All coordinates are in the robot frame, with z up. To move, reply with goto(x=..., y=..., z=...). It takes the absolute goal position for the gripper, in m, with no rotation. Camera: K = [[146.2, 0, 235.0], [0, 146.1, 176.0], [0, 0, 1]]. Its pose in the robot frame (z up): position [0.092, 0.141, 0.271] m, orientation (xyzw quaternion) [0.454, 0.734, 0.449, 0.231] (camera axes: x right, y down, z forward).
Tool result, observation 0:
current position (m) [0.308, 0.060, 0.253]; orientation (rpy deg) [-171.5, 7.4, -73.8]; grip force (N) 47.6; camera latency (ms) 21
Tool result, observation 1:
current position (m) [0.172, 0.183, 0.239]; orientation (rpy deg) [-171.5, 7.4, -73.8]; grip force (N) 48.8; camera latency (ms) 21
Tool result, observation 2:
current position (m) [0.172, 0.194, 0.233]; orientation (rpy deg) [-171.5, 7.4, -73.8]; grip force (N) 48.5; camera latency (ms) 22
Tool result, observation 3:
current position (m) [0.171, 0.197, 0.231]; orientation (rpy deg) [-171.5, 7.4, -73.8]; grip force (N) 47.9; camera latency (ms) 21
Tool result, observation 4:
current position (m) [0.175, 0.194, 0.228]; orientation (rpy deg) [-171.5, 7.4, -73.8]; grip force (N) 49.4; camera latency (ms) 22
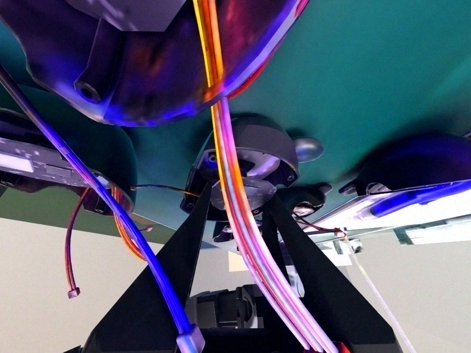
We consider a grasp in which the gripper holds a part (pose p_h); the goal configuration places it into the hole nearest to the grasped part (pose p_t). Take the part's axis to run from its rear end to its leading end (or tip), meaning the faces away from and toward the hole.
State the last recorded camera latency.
22 ms

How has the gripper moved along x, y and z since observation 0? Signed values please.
[-0.133, 0.134, -0.025]
